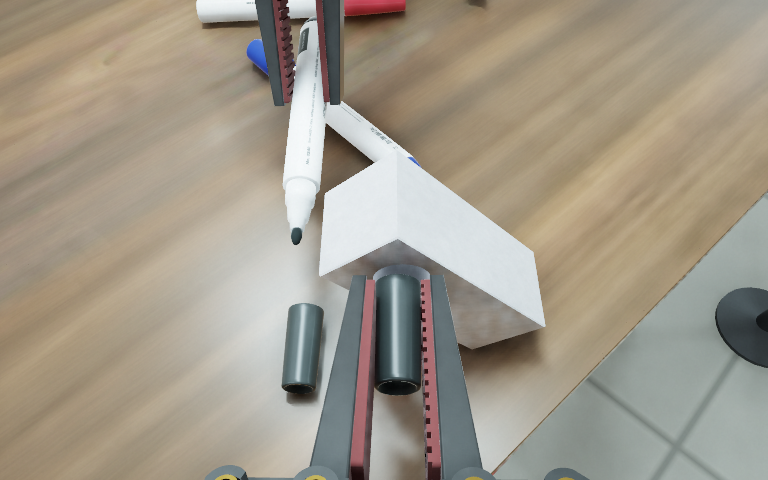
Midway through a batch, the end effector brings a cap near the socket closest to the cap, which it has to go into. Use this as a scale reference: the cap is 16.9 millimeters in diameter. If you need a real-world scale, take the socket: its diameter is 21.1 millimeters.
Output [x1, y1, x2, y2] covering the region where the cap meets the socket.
[270, 190, 490, 410]
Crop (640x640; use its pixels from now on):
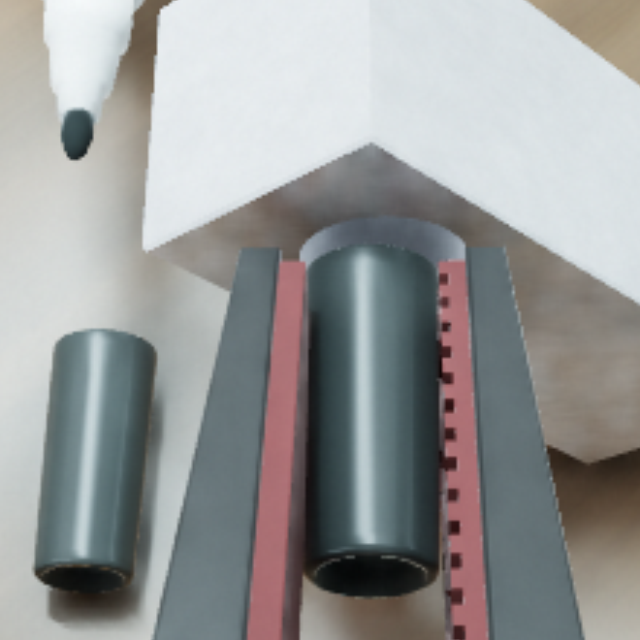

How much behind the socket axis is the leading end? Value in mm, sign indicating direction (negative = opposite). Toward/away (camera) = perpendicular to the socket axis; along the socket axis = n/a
-2.4

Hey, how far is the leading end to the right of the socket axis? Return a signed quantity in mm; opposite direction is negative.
-1.5

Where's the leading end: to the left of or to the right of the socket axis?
Left

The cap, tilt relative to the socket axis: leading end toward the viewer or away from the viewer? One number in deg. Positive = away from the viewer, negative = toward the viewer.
2

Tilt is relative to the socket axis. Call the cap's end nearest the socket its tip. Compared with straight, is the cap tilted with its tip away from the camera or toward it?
It's tilted with its tip away from the camera.

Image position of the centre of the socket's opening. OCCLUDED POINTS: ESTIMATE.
(383, 259)

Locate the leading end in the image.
(372, 278)

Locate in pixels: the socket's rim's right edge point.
(468, 258)

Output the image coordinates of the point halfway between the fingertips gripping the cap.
(373, 341)

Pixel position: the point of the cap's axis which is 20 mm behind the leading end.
(371, 428)

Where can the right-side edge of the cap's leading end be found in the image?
(441, 278)

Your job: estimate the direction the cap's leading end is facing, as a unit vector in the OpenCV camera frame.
[0.02, -0.82, 0.58]

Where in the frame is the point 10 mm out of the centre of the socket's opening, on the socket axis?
(385, 331)

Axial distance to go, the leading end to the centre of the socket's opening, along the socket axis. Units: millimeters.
4.0 mm

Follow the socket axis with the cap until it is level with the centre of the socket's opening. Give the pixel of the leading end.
(371, 249)

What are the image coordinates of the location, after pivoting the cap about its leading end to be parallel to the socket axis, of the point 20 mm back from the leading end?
(373, 431)

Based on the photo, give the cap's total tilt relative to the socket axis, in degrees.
2°
